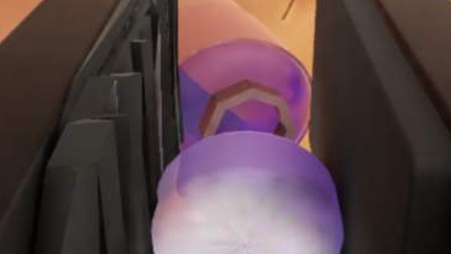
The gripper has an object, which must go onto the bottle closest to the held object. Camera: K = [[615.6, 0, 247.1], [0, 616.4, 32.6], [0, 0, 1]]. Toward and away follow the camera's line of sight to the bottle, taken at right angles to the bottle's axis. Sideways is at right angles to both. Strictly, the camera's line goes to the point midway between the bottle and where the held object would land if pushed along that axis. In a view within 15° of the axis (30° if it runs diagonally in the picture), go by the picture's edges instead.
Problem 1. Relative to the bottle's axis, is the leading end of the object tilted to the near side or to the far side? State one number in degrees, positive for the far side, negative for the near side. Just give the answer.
-1

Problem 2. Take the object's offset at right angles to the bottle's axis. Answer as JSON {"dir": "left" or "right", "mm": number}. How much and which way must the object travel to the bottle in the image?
{"dir": "right", "mm": 4}

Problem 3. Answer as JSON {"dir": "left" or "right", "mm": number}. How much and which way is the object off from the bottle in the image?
{"dir": "left", "mm": 4}

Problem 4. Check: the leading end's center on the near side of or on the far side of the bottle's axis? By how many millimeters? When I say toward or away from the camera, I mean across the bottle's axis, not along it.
Near side, 7 mm

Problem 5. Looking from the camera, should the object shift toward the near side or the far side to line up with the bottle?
Far side

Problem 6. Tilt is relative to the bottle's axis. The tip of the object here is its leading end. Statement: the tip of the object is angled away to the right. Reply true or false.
true

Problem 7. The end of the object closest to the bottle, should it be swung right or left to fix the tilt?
It should be swung left.

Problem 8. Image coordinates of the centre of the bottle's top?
(251, 133)

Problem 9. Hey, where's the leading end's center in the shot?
(246, 194)

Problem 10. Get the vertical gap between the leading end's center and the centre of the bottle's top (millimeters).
24 mm

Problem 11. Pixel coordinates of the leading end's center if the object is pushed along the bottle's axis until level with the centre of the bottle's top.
(204, 105)
